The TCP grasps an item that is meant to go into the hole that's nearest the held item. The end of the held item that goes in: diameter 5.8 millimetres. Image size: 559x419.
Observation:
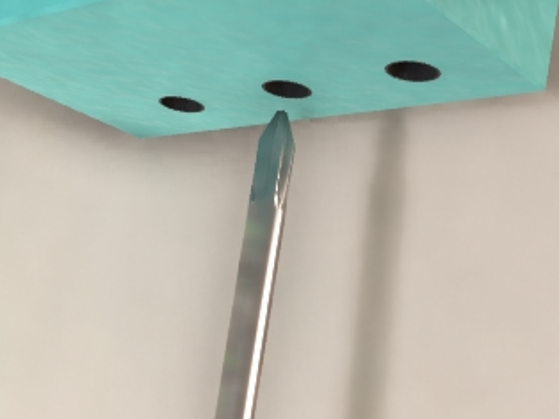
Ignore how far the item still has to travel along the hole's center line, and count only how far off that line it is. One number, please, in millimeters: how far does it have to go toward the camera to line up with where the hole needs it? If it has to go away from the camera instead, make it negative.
+1.9 mm
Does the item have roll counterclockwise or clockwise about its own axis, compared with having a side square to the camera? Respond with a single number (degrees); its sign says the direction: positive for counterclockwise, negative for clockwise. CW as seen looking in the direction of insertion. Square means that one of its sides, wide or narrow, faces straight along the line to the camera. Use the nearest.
30
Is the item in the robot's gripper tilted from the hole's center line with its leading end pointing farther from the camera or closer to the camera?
farther
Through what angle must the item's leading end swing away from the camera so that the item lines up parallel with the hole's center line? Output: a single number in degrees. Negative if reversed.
-5
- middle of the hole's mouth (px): (286, 89)
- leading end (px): (282, 111)
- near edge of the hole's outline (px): (287, 81)
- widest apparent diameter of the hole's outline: 46 px
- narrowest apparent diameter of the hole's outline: 15 px
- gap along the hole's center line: 2.8 mm
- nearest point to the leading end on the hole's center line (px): (283, 108)
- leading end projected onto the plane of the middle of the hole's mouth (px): (285, 93)
